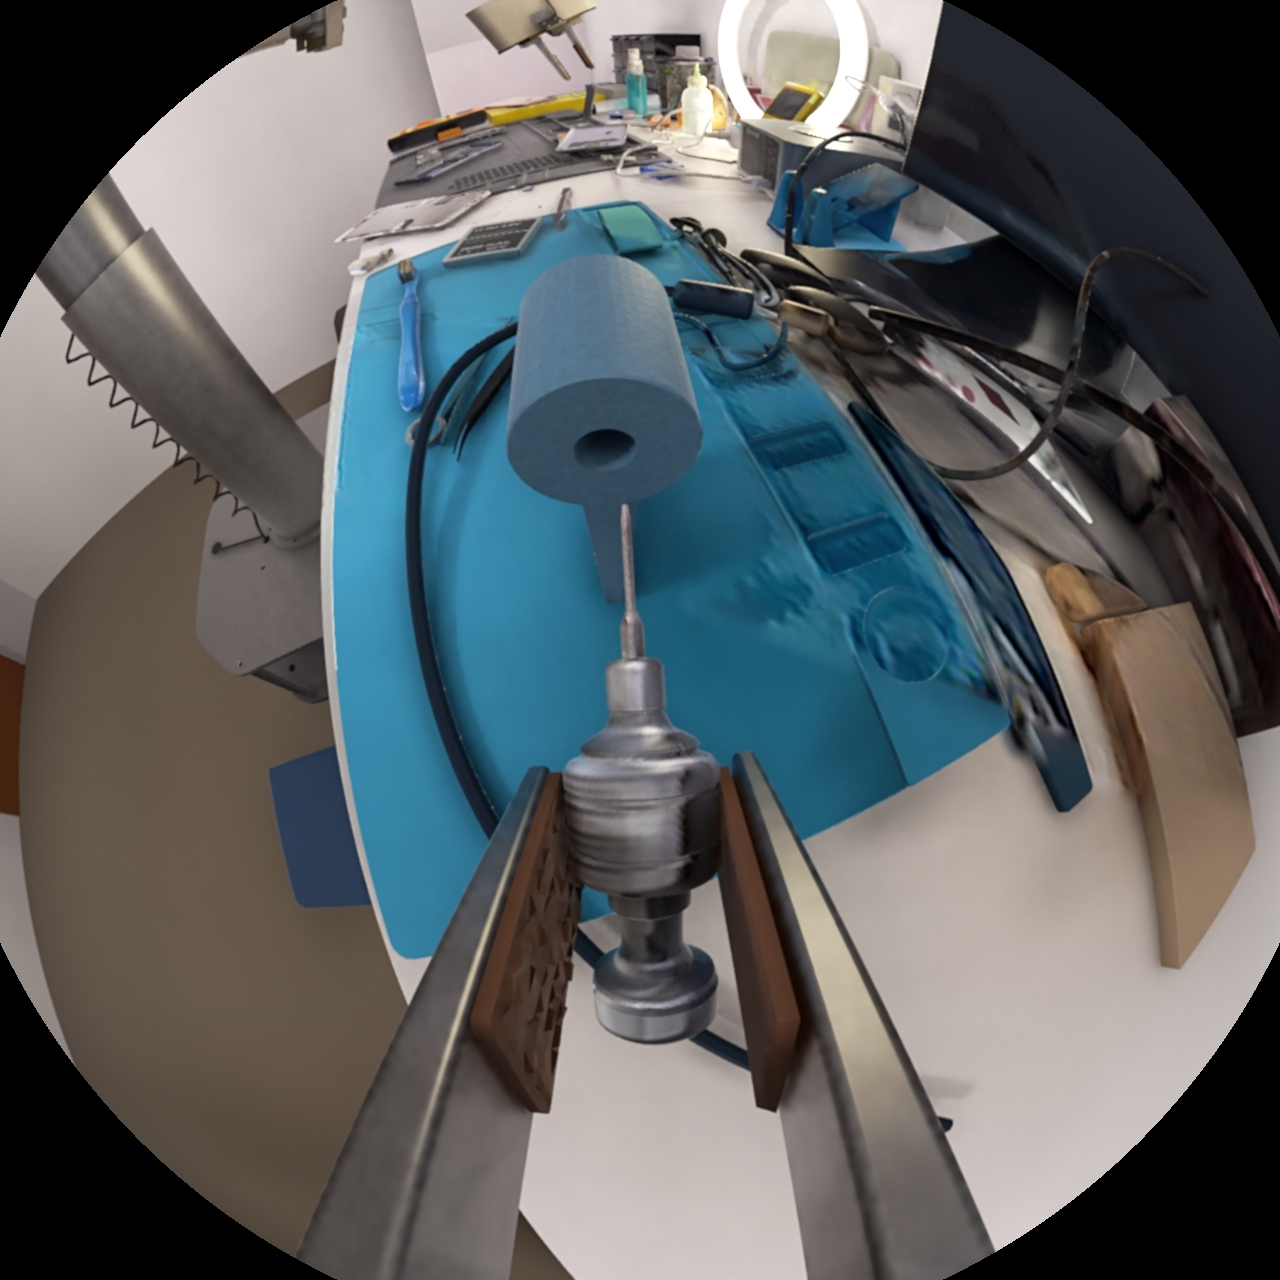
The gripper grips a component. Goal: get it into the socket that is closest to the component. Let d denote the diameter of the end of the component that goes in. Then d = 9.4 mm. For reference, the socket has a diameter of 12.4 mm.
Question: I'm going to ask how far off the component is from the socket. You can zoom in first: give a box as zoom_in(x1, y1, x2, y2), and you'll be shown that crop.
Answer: zoom_in(400, 370, 790, 760)
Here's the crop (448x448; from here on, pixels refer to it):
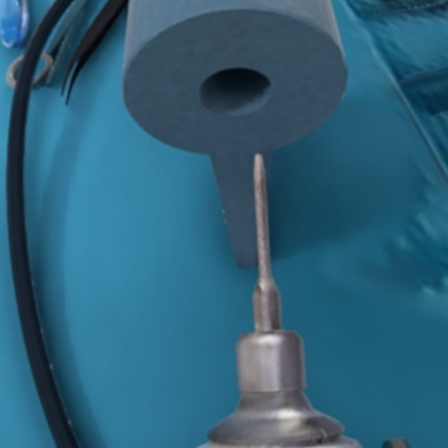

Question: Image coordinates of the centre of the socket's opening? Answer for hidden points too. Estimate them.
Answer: (235, 92)

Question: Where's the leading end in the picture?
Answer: (258, 153)

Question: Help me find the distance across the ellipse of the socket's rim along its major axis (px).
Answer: 74 px

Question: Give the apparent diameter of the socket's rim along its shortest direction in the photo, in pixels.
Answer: 48 px

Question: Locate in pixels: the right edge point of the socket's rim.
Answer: (272, 89)

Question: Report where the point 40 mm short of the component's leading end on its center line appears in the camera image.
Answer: (274, 430)

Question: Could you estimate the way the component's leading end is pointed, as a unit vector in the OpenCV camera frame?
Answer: [-0.06, -0.99, 0.09]

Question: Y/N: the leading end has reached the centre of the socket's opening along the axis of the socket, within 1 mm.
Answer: no

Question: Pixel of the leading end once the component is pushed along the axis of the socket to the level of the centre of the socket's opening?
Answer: (250, 78)

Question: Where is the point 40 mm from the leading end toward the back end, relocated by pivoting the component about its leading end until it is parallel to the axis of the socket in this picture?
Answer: (286, 430)

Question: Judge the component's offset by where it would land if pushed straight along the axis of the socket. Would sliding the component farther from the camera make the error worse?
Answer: No

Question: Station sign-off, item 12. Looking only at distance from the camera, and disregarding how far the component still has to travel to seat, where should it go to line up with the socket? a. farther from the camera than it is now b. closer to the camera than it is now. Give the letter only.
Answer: a

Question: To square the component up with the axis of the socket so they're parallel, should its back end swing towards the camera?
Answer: yes

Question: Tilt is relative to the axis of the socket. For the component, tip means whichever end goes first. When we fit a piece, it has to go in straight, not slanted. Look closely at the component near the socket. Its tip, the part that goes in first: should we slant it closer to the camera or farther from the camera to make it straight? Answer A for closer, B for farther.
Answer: B
